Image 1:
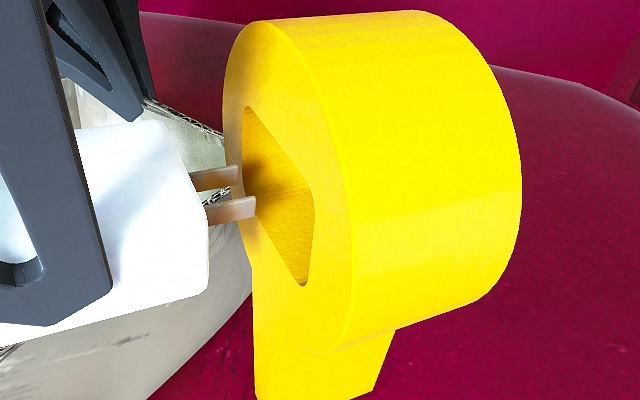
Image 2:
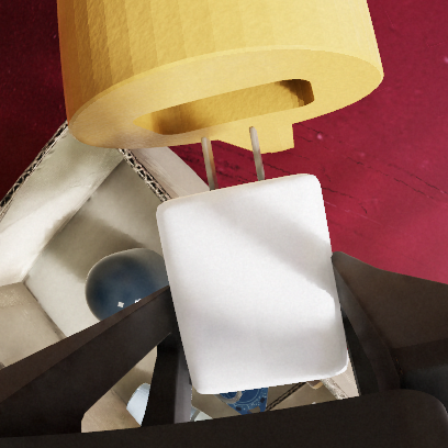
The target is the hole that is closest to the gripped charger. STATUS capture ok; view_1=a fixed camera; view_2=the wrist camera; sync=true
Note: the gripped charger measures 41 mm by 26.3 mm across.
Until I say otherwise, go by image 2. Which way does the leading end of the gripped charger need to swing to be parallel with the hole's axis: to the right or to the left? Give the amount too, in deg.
0°

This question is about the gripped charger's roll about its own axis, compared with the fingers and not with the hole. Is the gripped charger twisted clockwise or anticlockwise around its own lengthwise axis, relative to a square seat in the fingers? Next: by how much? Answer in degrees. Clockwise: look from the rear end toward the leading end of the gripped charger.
1° clockwise

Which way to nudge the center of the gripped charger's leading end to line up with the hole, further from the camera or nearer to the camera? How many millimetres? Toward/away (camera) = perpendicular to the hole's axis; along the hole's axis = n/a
2 mm further

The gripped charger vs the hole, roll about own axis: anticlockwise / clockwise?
clockwise

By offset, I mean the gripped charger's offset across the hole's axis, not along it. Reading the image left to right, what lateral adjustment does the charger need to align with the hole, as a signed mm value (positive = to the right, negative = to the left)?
+1 mm

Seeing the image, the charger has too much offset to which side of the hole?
The left

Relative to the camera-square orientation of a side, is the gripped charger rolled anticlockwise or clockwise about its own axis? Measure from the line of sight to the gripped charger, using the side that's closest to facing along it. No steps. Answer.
anticlockwise
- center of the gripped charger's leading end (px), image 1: (246, 189)
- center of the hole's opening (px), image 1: (272, 192)
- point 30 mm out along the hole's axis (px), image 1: (153, 217)
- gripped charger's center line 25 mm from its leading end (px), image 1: (142, 210)
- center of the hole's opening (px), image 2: (227, 109)
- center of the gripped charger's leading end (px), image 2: (228, 133)
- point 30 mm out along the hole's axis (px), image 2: (247, 218)
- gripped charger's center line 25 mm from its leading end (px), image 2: (245, 226)
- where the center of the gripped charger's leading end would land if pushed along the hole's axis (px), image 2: (224, 107)
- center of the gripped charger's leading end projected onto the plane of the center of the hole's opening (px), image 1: (272, 184)
